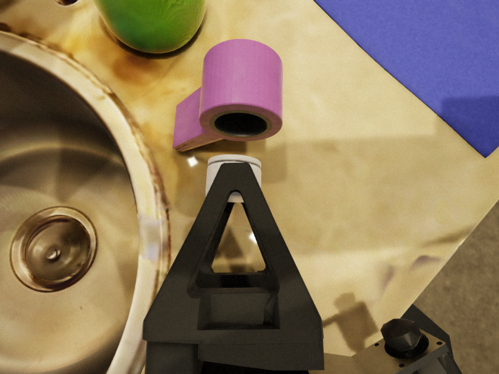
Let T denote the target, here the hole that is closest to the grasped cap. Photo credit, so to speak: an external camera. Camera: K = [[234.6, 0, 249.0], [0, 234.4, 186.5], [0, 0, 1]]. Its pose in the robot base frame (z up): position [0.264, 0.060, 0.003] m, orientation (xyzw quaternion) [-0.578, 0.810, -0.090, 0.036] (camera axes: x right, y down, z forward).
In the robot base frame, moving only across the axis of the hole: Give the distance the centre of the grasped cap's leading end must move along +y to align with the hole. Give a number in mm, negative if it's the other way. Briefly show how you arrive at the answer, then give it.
Move right ≈ 2.7 mm, along [-0.36, -0.93, -0.02]
Move farther from the camera ≈ 0.6 mm, along [0.01, 0.02, -1.00]
y: 2.7 × -0.93 + 0.6 × 0.02 = -2.5 mm
Final answer: -2.5

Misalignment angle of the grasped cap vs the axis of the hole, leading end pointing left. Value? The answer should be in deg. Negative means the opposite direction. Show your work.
Leading end at (234, 162)
20 mm back along its center line: (233, 196)
If it were straight, that would be at (233, 196)
The difference has a component of 0.1 px left
At about 1.78 px/mm, that's 0.1 / 1.78 = 0.1 mm
Its tail end leans asin(0.1 / 20) = 0° that way
Final answer: 0

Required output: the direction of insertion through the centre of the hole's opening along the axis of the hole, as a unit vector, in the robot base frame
[0.93, -0.36, 0.00]

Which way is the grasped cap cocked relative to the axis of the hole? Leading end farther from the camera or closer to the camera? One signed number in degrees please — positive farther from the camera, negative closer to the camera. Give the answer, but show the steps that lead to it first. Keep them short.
If it were straight, the grasped cap would be seen about 73° from end-on
It's seen about 73° from end-on
Its tail end leans 73 - 73 = 0°
Final answer: 0

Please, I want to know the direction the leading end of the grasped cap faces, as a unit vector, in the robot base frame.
[0.93, -0.36, 0.00]

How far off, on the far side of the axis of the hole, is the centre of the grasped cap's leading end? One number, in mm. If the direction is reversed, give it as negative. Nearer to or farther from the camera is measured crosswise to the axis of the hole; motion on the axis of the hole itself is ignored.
-0.6

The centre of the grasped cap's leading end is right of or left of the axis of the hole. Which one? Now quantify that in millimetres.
2.7 mm left

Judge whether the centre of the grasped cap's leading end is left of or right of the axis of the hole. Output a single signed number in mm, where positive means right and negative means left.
-2.7
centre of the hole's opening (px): (240, 125)
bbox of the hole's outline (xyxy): [214, 112, 267, 136]
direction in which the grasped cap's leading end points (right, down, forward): [0.03, -0.98, 0.19]
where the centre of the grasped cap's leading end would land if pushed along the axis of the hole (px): (236, 125)
